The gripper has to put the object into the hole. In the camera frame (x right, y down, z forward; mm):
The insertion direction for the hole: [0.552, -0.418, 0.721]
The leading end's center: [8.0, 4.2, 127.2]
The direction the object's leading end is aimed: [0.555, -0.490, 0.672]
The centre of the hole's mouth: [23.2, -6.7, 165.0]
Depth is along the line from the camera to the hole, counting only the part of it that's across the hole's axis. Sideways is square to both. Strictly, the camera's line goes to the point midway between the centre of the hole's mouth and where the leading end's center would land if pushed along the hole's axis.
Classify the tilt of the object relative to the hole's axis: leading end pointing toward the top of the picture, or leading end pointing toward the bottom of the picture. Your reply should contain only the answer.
Up

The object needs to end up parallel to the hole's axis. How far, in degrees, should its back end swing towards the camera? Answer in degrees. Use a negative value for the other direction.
4

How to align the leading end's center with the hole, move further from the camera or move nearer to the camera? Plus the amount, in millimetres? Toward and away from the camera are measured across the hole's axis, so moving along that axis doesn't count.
12.6 mm further
